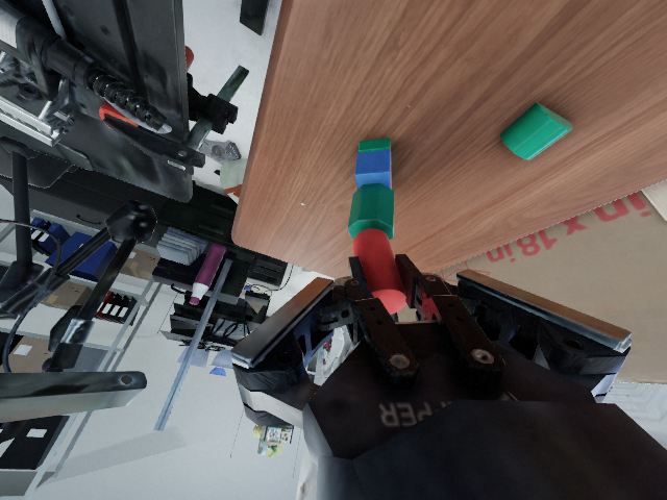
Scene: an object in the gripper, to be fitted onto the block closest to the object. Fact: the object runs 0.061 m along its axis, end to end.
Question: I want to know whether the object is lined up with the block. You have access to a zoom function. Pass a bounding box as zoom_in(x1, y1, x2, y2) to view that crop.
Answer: zoom_in(310, 200, 470, 360)
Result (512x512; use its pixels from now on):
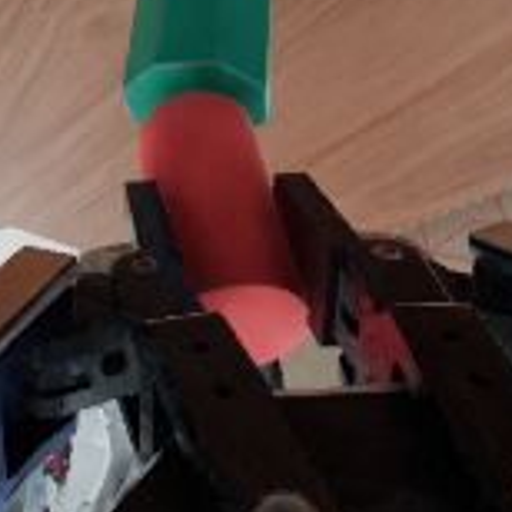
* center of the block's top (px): (195,107)
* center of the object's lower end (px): (194,135)
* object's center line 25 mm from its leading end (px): (209,204)
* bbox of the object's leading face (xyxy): [137, 89, 251, 176]
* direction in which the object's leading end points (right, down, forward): [-0.03, -0.67, 0.74]
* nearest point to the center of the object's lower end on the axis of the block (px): (192,135)
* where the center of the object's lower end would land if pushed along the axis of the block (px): (196,107)
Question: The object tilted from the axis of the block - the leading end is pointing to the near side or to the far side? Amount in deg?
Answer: 16.7° to the far side
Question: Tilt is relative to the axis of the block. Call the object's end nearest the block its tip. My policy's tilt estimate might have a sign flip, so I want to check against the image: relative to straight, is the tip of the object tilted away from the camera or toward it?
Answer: The tip is tilted away from the camera.
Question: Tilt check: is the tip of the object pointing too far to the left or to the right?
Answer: left
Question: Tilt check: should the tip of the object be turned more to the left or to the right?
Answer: right
